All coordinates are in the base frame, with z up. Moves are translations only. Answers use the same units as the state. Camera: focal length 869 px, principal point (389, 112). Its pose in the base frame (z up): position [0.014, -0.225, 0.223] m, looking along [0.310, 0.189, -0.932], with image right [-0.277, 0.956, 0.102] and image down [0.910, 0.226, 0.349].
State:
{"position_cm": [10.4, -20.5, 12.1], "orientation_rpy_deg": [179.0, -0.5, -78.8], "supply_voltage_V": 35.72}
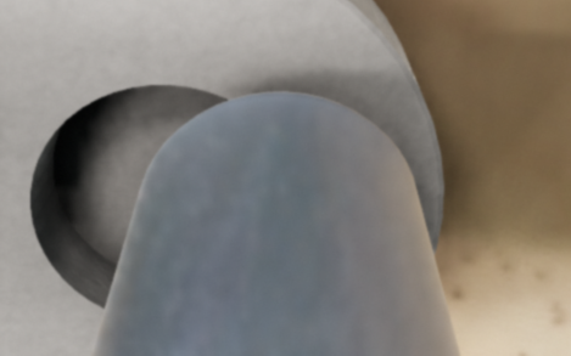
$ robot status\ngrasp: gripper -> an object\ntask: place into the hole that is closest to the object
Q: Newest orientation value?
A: [179.0, -0.5, -78.8]
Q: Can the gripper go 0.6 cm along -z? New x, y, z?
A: [10.4, -20.5, 11.5]
